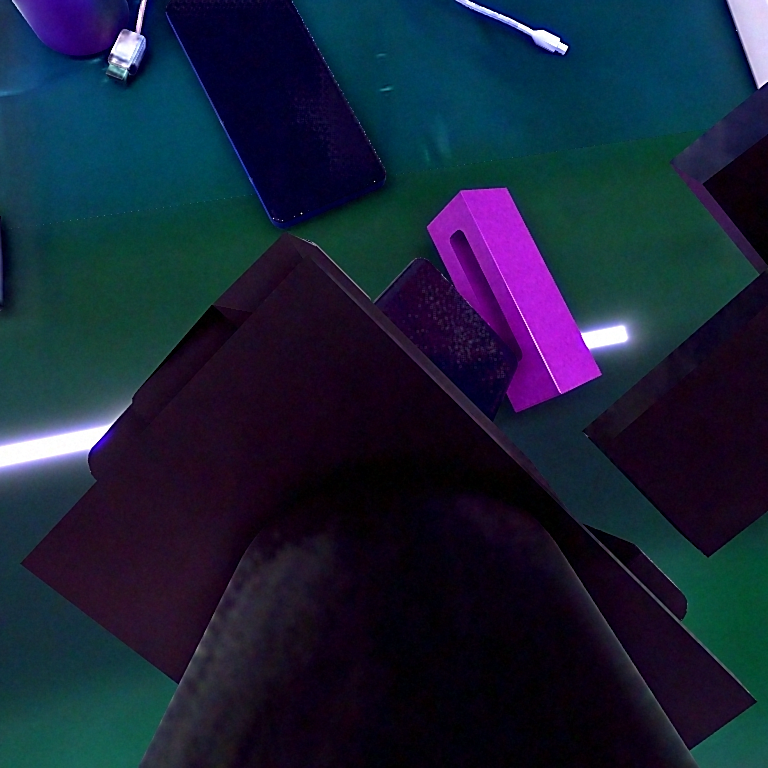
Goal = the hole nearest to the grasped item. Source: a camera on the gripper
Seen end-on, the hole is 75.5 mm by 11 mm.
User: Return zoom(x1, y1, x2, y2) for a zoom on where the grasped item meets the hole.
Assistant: zoom(330, 190, 590, 450)
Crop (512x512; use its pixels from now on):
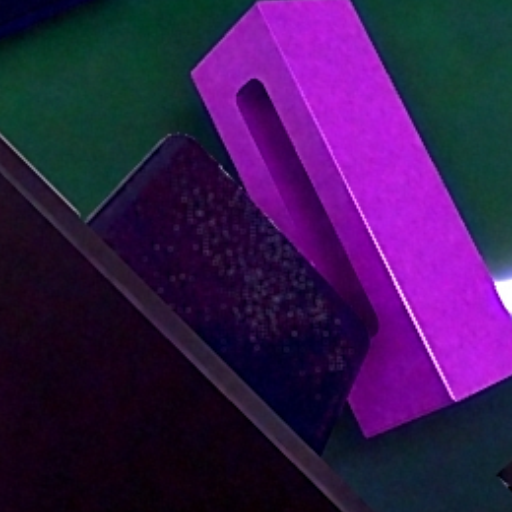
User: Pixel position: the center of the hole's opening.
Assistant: (305, 209)
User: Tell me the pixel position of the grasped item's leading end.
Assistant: (272, 237)
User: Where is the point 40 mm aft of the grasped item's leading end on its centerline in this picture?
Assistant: (213, 327)
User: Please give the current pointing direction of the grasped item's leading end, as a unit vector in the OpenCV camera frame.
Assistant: [0.44, -0.59, 0.67]
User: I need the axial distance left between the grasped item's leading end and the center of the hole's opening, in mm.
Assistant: 18.1 mm
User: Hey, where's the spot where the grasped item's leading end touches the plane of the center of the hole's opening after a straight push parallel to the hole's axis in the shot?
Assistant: (319, 225)
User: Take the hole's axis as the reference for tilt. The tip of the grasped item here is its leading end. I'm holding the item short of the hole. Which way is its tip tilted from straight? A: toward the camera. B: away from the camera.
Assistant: B
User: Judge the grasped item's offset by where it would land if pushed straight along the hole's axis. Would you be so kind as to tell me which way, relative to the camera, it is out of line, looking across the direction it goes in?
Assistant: Toward the camera
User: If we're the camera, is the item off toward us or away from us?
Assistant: toward us
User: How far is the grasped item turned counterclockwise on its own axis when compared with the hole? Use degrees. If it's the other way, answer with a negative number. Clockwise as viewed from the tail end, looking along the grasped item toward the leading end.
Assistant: +0.5
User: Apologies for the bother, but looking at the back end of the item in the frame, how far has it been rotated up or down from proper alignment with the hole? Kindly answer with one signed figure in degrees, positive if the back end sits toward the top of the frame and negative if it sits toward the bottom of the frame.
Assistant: -22.9°
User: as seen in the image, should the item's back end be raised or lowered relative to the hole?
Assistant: it should be raised.
